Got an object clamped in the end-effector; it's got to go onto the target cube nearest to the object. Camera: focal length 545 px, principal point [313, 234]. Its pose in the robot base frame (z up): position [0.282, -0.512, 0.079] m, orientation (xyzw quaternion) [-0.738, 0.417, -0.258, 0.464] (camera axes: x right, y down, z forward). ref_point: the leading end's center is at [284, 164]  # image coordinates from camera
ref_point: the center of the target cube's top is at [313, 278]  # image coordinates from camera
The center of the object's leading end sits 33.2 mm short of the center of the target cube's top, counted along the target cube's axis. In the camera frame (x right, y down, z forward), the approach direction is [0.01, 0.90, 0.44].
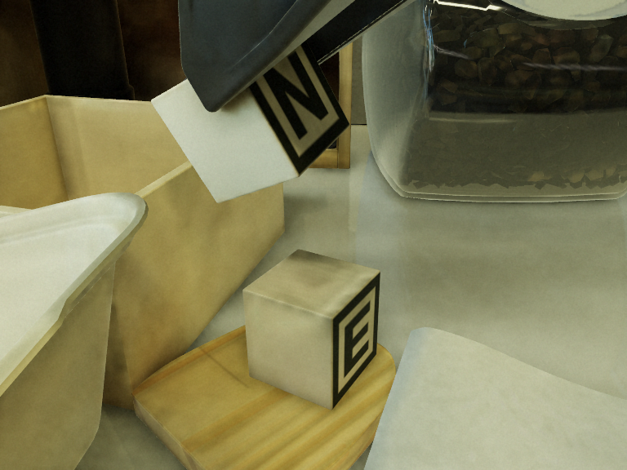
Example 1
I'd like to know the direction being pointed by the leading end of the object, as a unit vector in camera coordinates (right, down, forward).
[0.47, 0.81, 0.34]
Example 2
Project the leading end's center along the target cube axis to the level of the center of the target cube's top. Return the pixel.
[287, 273]
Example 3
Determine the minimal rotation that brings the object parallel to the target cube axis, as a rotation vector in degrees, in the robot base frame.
[25, 12, 0]
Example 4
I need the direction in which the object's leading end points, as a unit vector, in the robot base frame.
[0.20, -0.42, -0.88]
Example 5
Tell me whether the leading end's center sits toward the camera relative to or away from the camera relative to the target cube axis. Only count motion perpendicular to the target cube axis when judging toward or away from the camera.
Away
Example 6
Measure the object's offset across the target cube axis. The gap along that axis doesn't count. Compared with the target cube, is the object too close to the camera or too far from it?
Too far
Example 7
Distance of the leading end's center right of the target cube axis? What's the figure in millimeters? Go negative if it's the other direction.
-7.3
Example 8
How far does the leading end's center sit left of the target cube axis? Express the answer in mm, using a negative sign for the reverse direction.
7.3
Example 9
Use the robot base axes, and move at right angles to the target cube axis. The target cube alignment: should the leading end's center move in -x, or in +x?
+x
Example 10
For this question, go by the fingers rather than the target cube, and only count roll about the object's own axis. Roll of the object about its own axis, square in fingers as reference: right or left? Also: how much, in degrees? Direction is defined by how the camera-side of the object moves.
Left, 1°
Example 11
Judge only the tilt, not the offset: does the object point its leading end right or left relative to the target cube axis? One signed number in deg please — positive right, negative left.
28
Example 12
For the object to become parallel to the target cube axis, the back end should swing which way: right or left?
Right
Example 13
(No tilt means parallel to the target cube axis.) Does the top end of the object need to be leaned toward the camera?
Yes
